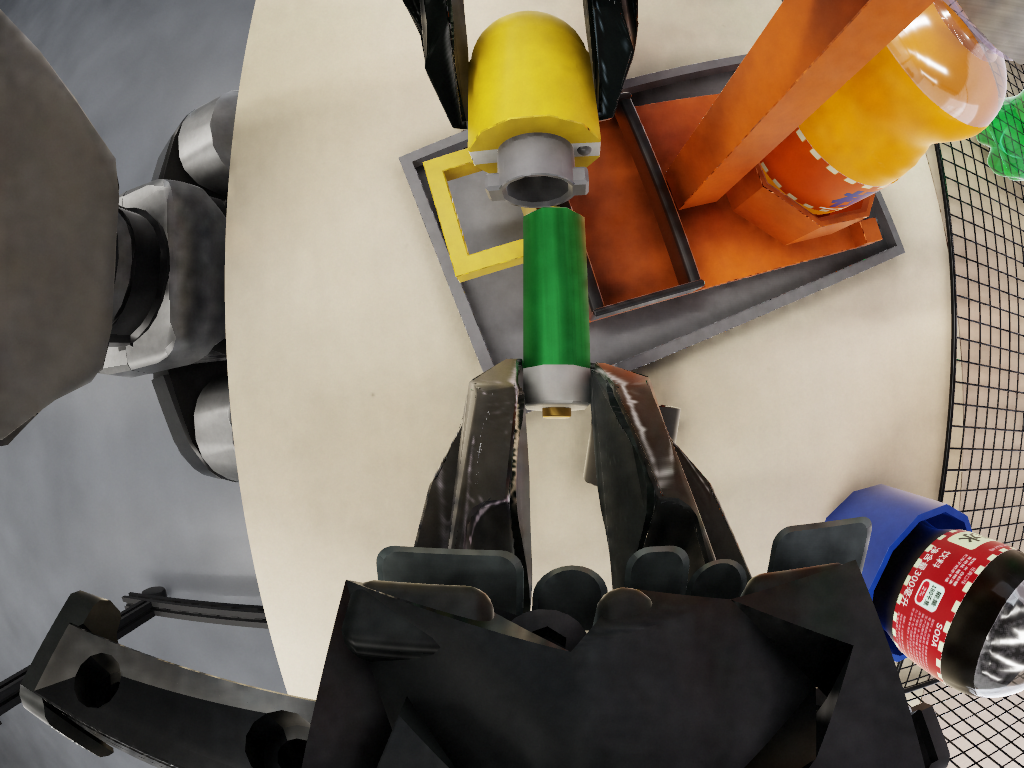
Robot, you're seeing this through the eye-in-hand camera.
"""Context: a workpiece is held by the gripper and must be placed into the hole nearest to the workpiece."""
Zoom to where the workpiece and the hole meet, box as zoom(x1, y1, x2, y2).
zoom(370, 130, 770, 530)
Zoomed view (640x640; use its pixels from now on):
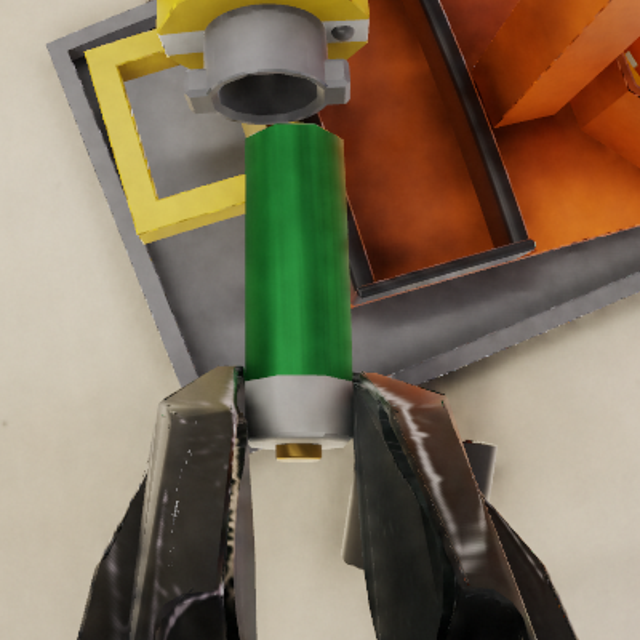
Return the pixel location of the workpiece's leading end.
(293, 143)
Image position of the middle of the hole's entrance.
(268, 99)
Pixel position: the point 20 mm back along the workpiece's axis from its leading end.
(296, 271)
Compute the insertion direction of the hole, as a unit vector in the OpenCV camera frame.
[-0.03, -1.00, 0.07]
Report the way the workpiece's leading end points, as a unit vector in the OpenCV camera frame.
[0.01, -0.99, 0.16]
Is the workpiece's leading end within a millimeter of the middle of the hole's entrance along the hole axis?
No
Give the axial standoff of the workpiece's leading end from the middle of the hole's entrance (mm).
10.7 mm
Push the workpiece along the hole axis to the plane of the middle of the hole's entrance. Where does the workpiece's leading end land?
(289, 79)
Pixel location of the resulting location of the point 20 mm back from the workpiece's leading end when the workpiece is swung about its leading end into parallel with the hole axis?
(300, 275)
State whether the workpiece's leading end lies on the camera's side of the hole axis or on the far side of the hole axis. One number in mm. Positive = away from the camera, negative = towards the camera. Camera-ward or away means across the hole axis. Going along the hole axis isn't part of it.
-6.6
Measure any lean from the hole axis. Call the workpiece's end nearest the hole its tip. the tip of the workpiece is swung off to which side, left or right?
right
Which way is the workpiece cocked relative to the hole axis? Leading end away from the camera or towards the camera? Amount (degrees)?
Away, 5.0°
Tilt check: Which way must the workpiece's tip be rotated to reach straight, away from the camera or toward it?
The tip must be rotated 5.0° toward the camera.
